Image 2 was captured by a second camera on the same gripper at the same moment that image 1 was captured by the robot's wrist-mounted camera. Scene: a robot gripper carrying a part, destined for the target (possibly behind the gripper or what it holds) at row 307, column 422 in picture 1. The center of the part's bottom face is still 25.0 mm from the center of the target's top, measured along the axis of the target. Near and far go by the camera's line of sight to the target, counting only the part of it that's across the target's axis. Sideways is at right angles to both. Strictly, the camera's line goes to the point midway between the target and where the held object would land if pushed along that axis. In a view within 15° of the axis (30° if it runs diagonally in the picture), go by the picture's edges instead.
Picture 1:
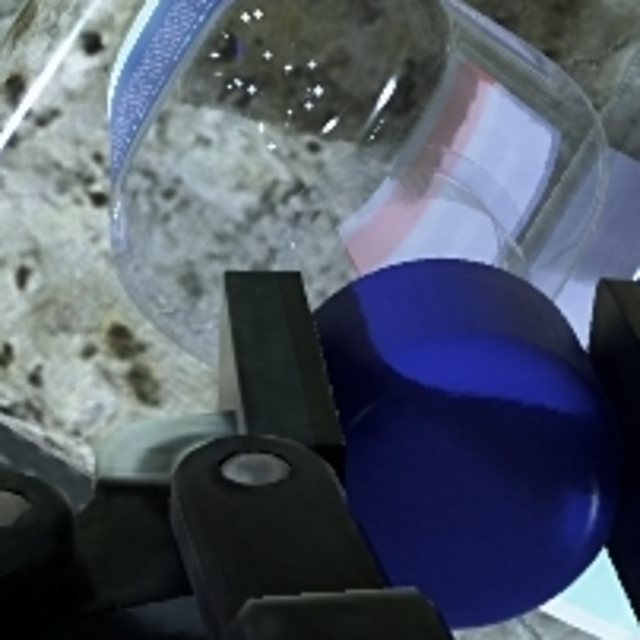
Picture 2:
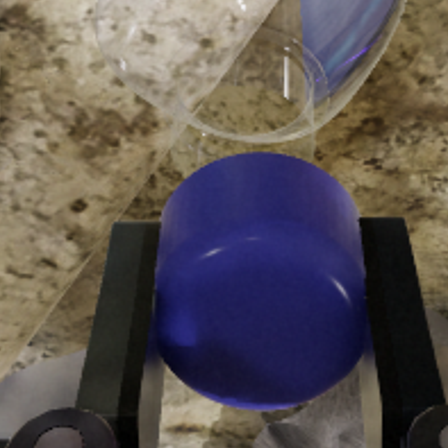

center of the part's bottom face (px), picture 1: (429, 400)
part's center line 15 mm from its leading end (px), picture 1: (455, 478)
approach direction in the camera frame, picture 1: [-0.05, -0.28, 0.96]
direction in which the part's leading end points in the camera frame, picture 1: [-0.03, -0.40, 0.91]
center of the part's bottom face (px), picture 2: (260, 241)
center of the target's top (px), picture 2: (242, 145)
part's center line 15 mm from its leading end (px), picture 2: (260, 308)
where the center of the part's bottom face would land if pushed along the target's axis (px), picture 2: (262, 137)
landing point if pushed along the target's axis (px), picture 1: (388, 322)
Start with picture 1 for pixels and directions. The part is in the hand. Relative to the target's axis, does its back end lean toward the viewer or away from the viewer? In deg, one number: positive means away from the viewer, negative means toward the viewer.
+6
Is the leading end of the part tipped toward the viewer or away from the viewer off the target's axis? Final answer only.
toward
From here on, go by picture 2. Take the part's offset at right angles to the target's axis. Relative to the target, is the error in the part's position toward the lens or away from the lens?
Toward the lens
